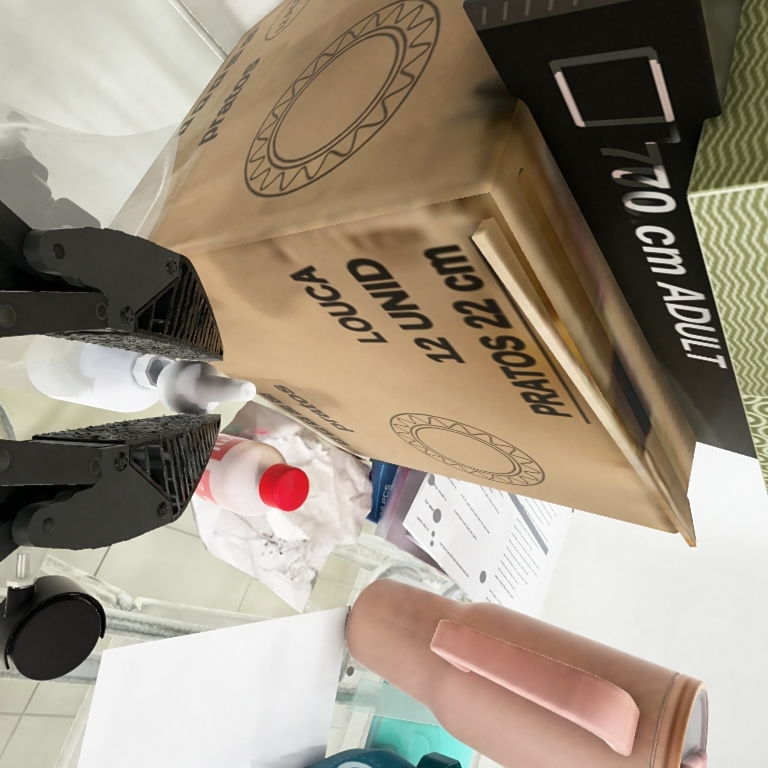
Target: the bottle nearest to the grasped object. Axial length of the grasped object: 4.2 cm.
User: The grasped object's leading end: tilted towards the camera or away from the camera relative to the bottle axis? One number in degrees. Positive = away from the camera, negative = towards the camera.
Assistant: -1
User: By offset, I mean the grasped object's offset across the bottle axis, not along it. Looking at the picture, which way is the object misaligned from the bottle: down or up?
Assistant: Down
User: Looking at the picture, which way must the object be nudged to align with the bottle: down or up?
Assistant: Up
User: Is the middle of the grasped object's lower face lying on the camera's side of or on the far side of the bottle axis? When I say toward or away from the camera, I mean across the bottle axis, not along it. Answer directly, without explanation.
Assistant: Camera's side
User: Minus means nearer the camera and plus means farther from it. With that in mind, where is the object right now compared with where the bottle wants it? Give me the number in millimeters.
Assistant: -3.3 mm
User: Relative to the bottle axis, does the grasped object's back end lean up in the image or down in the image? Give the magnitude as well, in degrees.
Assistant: Up, 1°
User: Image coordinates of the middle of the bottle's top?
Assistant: (163, 371)
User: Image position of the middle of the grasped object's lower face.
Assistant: (181, 386)
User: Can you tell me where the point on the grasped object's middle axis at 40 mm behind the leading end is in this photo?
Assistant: (245, 390)
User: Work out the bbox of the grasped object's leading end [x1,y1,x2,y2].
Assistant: [155, 360, 204, 412]
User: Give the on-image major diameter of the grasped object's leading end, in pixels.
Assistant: 53 px
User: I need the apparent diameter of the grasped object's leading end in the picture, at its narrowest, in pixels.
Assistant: 49 px
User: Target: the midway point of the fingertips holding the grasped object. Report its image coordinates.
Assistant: (210, 387)
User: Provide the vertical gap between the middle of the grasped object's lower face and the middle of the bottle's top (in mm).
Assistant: 22.0 mm
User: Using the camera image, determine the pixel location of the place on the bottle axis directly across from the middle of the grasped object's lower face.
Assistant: (190, 373)
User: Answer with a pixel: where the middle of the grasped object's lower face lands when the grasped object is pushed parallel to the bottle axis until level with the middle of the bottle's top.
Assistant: (153, 383)
